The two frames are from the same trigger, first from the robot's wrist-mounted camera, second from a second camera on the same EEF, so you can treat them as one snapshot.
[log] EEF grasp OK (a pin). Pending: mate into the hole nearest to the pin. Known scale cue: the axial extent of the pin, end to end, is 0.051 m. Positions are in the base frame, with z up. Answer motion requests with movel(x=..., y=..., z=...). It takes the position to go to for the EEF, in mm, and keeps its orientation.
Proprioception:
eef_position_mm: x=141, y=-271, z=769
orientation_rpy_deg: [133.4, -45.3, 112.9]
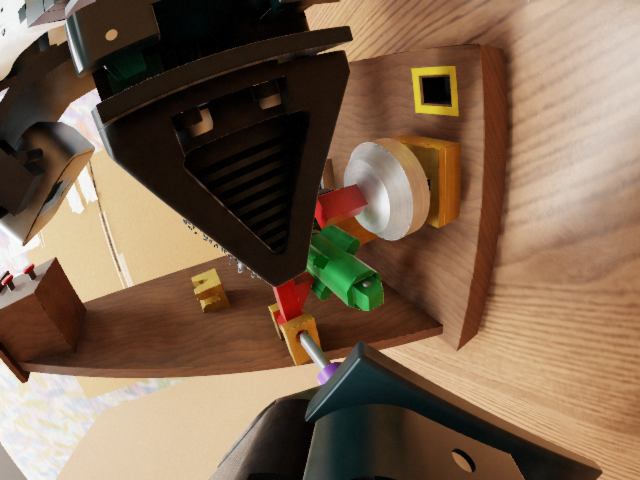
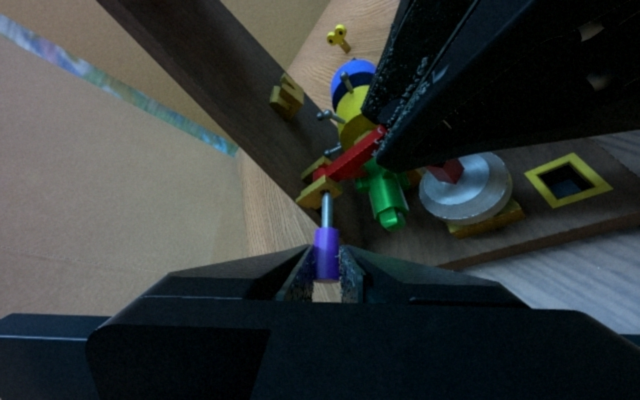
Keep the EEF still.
movel(x=141, y=-271, z=769)
